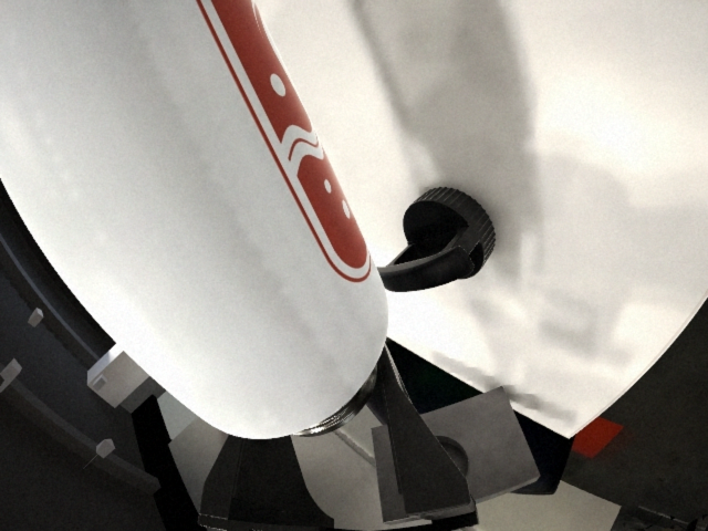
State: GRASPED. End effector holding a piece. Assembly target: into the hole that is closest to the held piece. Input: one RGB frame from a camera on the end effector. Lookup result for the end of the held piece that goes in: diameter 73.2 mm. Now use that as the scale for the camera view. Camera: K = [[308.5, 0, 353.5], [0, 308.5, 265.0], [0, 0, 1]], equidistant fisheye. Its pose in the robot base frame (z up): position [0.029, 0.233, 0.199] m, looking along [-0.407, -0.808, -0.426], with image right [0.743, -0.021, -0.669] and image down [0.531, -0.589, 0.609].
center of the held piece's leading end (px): [319, 381]
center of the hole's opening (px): [433, 466]
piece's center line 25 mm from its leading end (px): [292, 349]
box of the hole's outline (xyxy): [399, 435, 468, 499]
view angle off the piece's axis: 43.7°
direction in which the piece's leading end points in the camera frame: [0.37, 0.77, 0.52]
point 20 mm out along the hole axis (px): [430, 462]
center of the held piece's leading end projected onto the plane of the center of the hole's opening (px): [414, 484]

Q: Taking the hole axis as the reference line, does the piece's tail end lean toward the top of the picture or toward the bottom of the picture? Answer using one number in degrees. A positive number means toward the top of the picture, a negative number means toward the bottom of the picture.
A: 1.1

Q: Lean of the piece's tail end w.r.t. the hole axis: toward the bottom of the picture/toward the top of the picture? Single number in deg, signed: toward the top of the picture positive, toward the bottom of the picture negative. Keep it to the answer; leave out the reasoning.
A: 1.1

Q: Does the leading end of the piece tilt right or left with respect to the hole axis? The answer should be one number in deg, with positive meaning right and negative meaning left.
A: 1.6

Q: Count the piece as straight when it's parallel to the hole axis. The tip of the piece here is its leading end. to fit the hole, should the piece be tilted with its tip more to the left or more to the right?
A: left

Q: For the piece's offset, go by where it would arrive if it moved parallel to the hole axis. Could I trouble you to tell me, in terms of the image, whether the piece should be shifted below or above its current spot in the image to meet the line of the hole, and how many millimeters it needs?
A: Above, 16.7 mm

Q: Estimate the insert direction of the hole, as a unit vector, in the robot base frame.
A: [0.44, -0.90, 0.00]

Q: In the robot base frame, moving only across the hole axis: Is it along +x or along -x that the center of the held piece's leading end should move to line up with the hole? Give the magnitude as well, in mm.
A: 2.9 mm +x

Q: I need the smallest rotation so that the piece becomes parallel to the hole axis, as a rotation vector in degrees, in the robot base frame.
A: [0, 0, -2]
